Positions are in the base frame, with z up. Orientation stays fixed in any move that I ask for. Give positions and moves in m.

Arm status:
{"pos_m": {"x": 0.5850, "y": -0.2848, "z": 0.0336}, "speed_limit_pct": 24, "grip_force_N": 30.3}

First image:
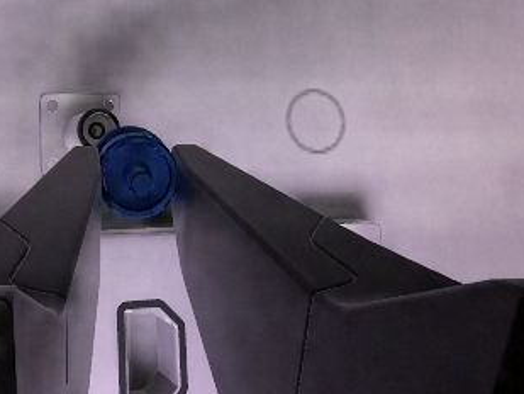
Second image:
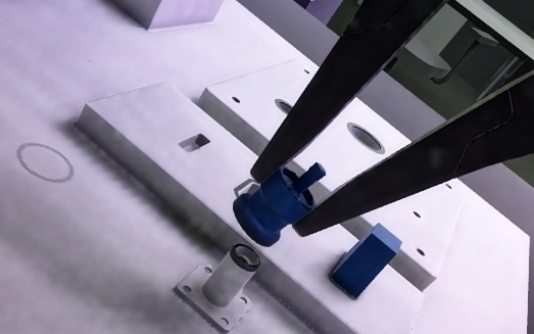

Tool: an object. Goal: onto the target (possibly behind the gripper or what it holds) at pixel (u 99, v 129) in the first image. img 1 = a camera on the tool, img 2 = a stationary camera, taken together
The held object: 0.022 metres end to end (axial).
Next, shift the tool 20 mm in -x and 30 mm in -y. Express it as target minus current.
{"x": -0.0200, "y": -0.0300, "z": 0.0000}
